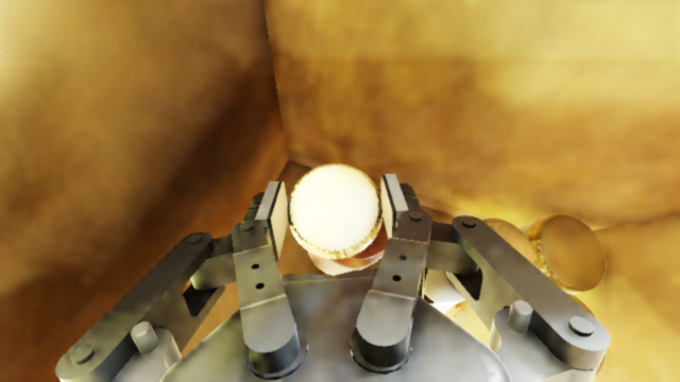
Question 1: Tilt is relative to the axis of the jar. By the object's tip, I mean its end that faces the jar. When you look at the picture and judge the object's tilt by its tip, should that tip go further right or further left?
The tip should go further left.
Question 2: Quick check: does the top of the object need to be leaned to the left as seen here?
No.
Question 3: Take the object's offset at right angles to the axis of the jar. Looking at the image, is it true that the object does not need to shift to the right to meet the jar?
No
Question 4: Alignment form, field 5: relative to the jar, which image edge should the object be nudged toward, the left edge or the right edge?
Right edge
